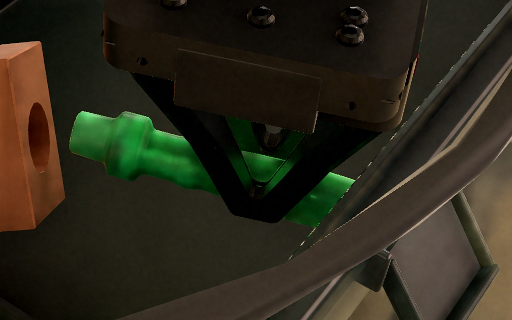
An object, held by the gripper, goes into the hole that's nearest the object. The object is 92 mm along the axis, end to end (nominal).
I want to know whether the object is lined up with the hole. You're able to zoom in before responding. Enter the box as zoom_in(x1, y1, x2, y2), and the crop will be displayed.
zoom_in(0, 30, 250, 280)
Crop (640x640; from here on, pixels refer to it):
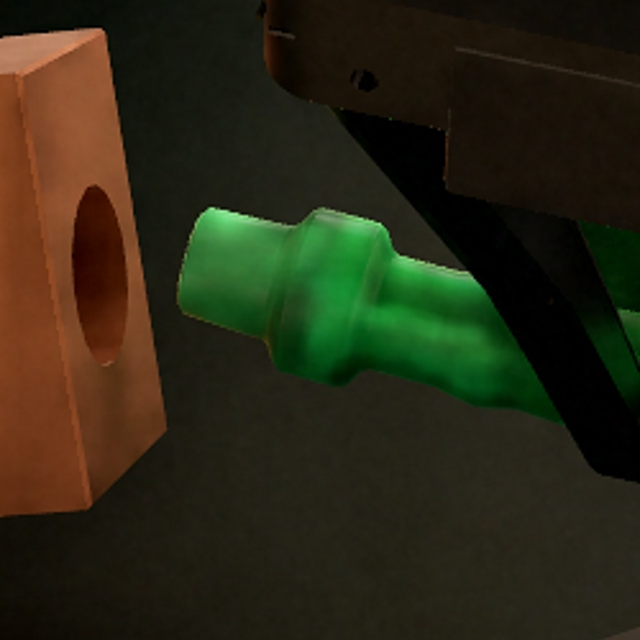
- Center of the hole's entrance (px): (100, 275)
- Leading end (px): (191, 259)
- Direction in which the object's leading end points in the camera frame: [-0.97, -0.26, 0.02]
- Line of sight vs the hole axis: 71 deg
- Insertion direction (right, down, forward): [-0.98, 0.08, 0.16]
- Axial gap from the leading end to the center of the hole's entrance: 10.8 mm
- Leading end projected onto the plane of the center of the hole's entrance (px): (99, 267)
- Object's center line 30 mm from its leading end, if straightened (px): (450, 237)
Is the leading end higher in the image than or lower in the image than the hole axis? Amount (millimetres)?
Higher, 0.9 mm
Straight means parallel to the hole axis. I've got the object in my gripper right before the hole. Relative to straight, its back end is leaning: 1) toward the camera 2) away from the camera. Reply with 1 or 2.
2
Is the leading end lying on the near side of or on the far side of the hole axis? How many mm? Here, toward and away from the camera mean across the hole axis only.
Near side, 0.1 mm
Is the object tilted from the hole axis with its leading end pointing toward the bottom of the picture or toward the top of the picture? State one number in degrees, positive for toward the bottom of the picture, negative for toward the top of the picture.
-20
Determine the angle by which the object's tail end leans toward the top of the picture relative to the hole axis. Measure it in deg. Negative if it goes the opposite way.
-20
